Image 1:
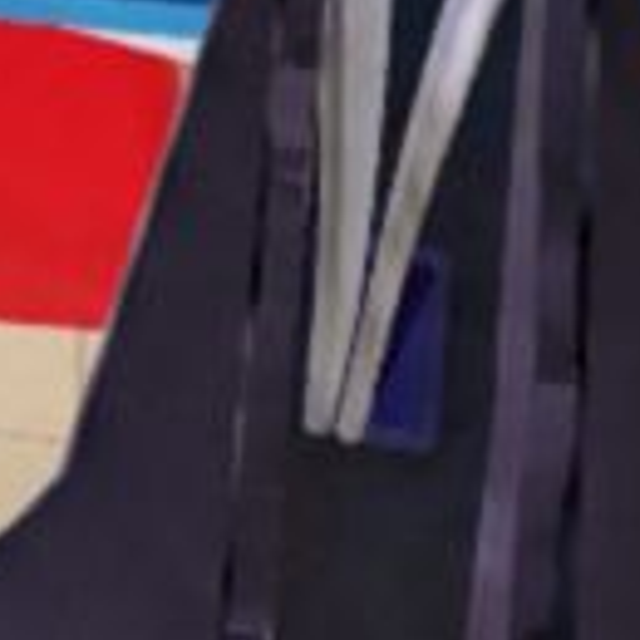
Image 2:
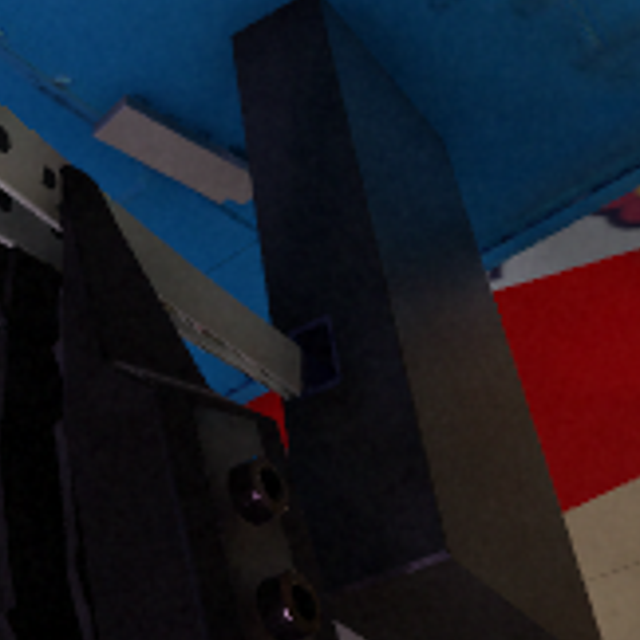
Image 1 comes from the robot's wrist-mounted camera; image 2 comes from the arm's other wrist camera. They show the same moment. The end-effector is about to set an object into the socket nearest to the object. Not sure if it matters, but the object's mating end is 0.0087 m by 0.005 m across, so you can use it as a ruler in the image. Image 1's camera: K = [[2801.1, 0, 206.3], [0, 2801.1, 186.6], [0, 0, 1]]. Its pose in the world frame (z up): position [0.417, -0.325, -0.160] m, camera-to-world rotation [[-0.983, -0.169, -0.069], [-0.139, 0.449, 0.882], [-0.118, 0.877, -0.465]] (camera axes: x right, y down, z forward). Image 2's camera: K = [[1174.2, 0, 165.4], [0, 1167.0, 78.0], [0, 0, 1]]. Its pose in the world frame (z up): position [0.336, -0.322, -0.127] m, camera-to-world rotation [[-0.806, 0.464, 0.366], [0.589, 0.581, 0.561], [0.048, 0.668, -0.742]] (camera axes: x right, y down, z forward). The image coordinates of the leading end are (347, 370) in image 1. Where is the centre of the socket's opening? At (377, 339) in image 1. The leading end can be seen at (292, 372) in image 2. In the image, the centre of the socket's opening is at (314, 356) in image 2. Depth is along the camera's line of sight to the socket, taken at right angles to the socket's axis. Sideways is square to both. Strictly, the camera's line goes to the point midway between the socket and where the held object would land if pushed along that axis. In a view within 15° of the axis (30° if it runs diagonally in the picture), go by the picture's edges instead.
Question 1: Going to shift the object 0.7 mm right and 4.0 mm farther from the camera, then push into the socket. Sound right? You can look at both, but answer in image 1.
Not yet. Swing the object's tail end 6 degrees right, pivoting on its leading end. Roll it 7 degrees counterclockwise, as seen from its tail end. Then make that move, and push it straight in.
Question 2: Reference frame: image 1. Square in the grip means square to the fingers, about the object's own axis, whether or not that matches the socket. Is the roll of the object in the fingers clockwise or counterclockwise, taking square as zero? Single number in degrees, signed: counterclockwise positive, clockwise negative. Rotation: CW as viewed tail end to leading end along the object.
-8
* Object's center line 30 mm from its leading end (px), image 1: (406, 46)
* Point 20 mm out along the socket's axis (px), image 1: (463, 161)
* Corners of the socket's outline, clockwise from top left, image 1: (331, 249), (439, 267), (424, 433), (313, 414)
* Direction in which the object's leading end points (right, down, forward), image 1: [-0.04, 0.49, 0.87]
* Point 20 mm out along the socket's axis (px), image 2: (234, 287)
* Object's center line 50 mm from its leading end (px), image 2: (22, 189)
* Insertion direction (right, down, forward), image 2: [0.59, 0.58, 0.56]
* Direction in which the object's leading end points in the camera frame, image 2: [0.67, 0.55, 0.50]
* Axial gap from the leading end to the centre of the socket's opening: 3.4 mm
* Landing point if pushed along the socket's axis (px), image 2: (306, 383)
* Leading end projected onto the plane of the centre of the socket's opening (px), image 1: (334, 397)
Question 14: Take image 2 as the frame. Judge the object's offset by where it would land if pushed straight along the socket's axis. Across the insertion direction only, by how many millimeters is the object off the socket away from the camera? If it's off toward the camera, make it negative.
-1.9 mm
